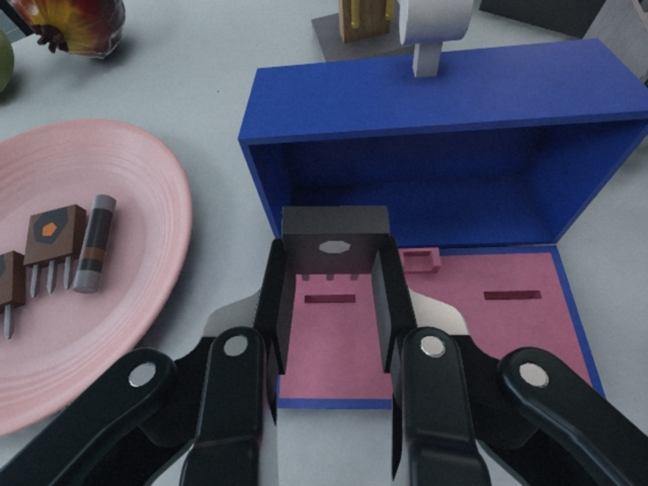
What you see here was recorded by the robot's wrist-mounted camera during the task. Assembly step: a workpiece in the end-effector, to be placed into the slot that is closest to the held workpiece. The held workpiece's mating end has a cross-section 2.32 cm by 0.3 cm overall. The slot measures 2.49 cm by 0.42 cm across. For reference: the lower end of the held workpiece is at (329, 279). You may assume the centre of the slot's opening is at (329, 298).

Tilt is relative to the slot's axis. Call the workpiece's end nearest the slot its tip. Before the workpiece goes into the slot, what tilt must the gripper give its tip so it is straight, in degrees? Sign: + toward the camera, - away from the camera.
+3°
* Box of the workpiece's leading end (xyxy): [304, 277, 354, 282]
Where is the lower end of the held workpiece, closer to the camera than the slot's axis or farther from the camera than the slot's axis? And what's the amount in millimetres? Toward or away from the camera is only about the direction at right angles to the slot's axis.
Farther, 2.1 mm
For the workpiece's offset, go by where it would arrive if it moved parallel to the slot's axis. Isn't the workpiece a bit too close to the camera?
No
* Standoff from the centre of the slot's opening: 20.5 mm
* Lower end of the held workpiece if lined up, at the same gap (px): (325, 285)
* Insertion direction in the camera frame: [0.10, 0.42, 0.90]
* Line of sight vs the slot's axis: 16°
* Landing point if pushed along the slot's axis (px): (333, 293)
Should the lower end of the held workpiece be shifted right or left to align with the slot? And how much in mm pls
Left, 2.4 mm
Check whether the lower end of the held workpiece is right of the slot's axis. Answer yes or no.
Yes
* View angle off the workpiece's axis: 18°
